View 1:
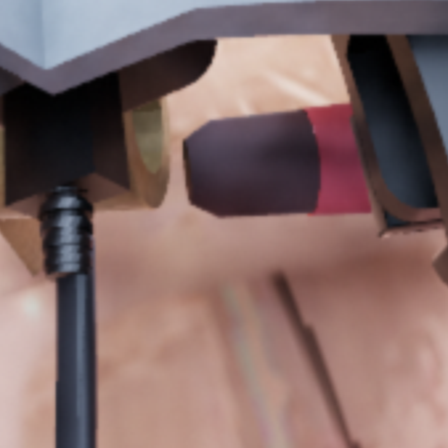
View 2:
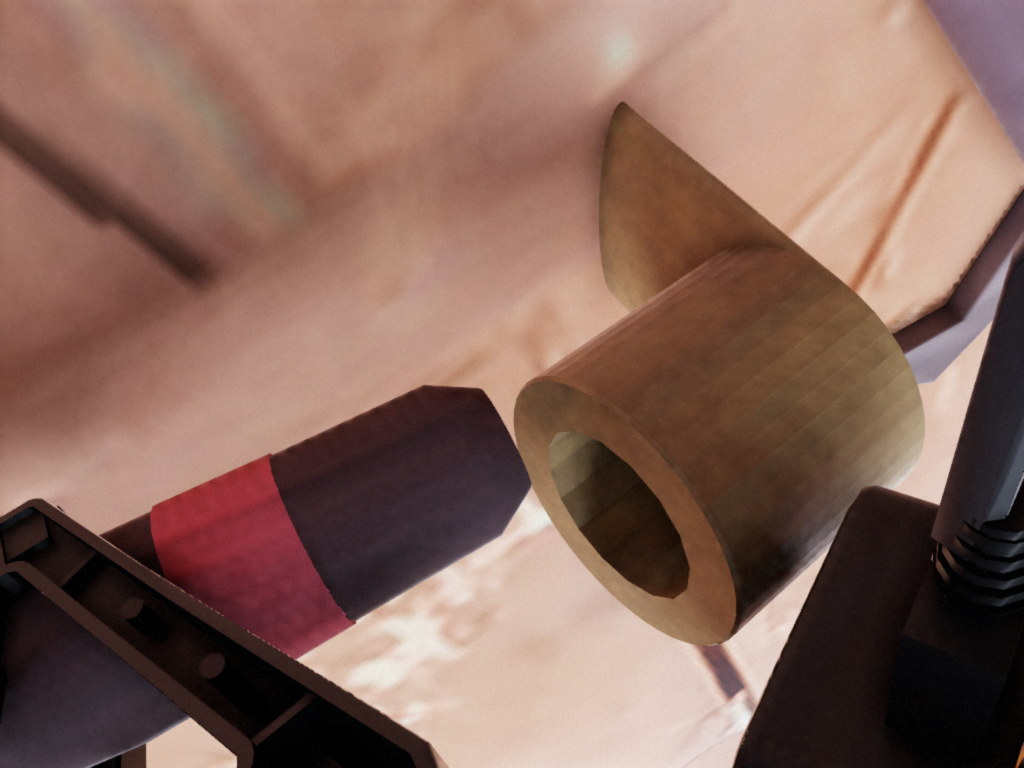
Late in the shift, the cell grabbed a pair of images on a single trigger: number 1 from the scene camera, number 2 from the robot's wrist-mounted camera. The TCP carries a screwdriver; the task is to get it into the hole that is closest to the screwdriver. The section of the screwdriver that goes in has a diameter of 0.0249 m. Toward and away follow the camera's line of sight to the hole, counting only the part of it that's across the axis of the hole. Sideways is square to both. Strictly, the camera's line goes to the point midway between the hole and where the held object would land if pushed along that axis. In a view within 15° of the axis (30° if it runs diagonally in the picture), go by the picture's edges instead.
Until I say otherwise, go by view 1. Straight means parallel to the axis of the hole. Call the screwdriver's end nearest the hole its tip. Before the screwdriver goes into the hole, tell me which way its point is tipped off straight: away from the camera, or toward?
Toward
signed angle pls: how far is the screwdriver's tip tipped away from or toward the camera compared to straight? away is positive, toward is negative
-17°
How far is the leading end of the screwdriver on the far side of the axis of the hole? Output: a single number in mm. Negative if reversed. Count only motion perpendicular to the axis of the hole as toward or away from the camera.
10.5
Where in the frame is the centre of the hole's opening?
(148, 111)
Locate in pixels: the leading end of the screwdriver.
(187, 171)
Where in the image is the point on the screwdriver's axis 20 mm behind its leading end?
(266, 164)
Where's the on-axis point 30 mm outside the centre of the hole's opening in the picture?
(277, 99)
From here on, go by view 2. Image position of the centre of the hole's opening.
(614, 515)
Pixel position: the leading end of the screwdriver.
(505, 437)
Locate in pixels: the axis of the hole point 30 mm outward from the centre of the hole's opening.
(447, 646)
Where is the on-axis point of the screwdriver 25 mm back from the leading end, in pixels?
(346, 520)
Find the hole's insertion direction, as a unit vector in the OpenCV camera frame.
[0.76, -0.51, 0.40]
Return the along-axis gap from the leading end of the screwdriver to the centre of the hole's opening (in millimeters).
5.7
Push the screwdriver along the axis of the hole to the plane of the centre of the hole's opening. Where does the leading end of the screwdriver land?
(535, 416)
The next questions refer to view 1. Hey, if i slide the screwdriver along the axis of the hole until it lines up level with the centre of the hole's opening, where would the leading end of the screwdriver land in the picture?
(164, 173)
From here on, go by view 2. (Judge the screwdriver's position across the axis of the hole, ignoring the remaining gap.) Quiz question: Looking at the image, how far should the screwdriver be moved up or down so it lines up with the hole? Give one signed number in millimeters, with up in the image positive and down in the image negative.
-18.1 mm
